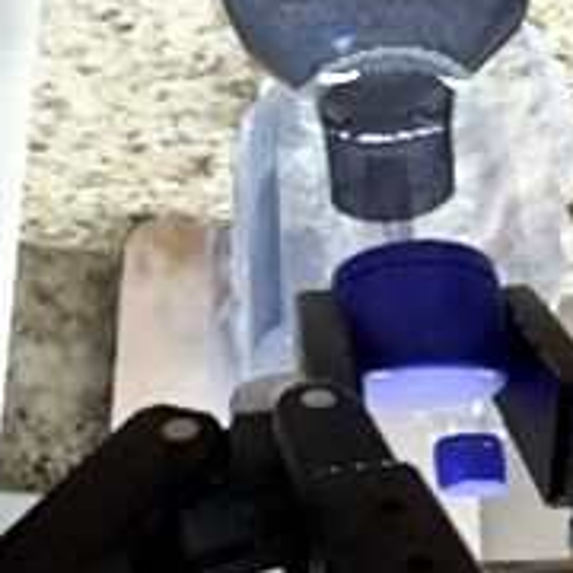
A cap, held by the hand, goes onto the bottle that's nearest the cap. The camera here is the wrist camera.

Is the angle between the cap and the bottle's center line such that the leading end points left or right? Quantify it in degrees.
0°
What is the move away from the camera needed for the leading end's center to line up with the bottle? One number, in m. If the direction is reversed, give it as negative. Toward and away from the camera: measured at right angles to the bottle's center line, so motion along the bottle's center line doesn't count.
-0.0049
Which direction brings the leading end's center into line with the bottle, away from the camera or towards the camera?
Towards
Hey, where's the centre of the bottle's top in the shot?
(392, 193)
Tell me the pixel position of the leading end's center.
(411, 272)
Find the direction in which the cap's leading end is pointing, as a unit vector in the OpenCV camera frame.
[-0.02, -0.92, 0.40]
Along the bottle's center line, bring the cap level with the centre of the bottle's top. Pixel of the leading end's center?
(404, 205)
